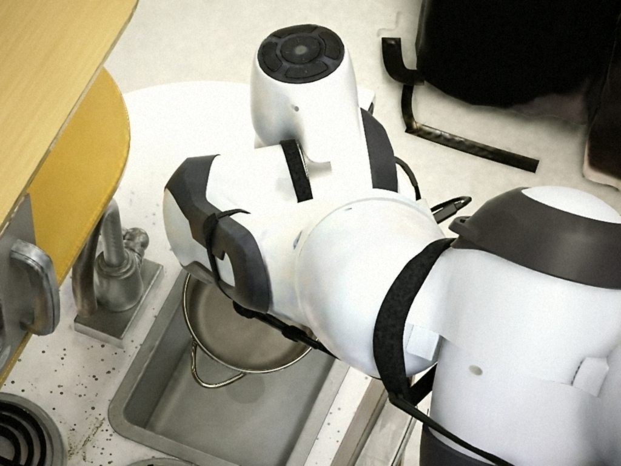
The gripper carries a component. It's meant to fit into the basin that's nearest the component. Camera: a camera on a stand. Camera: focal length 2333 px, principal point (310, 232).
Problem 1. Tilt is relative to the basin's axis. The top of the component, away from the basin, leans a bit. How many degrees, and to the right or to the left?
2.7° to the right
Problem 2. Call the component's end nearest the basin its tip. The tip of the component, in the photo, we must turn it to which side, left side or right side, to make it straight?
right
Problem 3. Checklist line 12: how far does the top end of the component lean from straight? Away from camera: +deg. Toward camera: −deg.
-20.1°
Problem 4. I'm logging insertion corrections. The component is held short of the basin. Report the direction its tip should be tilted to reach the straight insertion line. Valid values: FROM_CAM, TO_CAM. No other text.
TO_CAM
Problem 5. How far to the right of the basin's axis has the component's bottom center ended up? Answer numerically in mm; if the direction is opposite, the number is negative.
4.3
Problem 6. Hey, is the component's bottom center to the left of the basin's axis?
no
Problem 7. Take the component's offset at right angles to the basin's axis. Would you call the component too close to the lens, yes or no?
No
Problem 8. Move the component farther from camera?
No
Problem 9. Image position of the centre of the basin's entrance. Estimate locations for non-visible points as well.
(247, 351)
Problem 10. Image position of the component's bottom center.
(252, 315)
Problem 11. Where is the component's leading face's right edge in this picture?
(309, 316)
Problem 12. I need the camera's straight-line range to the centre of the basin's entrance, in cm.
217.2 cm
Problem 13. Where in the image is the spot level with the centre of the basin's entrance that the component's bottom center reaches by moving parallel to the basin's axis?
(251, 343)
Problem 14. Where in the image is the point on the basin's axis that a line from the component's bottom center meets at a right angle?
(247, 322)
